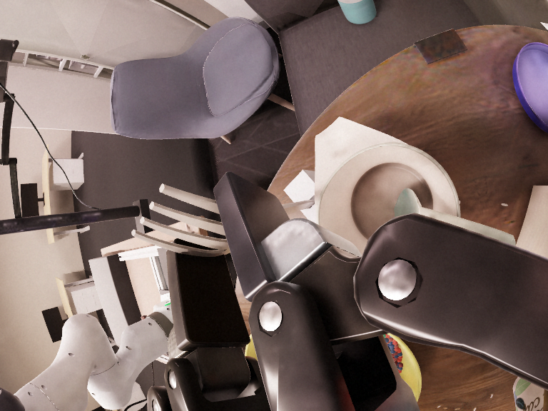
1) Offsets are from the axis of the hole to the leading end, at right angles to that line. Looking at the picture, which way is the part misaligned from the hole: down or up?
Down

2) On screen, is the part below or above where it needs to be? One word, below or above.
below

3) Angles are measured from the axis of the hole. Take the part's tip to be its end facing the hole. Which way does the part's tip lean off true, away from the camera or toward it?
Away
